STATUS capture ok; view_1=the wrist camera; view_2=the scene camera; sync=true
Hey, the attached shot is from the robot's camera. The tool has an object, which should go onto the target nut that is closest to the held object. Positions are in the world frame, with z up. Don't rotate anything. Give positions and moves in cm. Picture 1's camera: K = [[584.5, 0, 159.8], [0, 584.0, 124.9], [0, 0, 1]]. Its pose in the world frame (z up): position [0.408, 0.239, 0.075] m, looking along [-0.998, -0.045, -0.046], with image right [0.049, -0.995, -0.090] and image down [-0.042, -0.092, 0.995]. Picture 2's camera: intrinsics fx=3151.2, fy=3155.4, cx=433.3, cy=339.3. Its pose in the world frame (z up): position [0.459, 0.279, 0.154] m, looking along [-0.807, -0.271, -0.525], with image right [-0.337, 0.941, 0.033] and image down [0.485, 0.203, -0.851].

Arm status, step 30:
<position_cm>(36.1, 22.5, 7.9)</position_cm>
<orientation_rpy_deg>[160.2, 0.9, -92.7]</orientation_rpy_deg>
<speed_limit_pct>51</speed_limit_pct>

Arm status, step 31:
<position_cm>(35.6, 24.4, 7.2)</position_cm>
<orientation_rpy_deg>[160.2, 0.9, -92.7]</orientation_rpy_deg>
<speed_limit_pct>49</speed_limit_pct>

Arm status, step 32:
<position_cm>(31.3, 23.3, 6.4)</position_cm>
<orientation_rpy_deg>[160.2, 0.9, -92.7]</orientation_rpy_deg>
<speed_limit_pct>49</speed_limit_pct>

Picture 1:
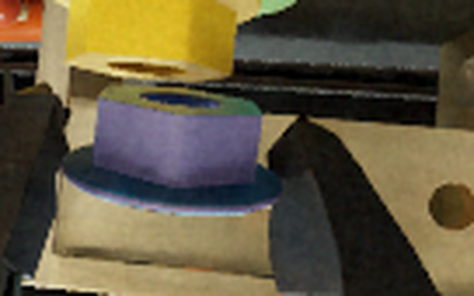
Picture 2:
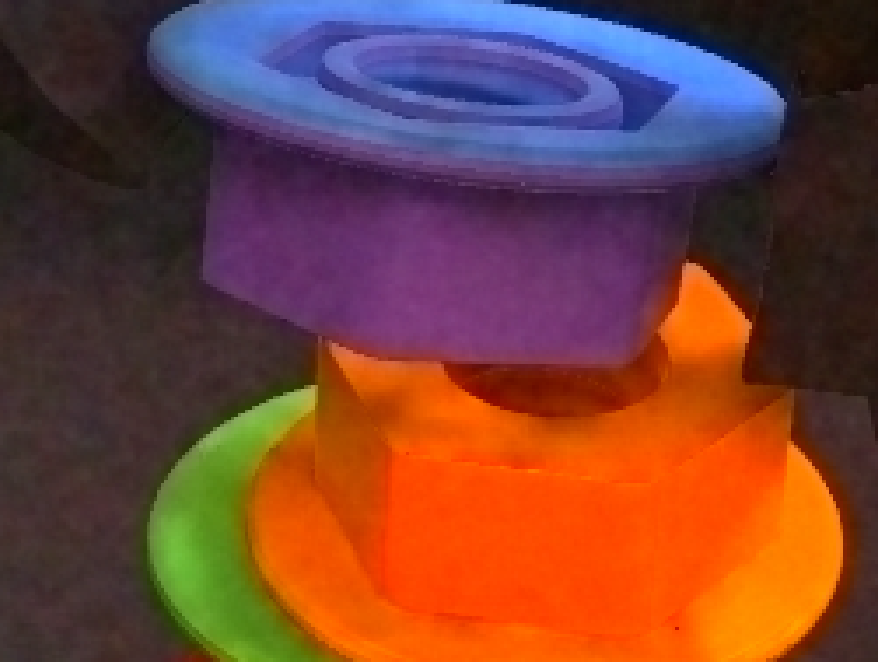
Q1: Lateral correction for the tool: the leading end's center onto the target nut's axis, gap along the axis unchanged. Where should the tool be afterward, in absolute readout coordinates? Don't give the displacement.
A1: (31.0, 23.9, 6.4)
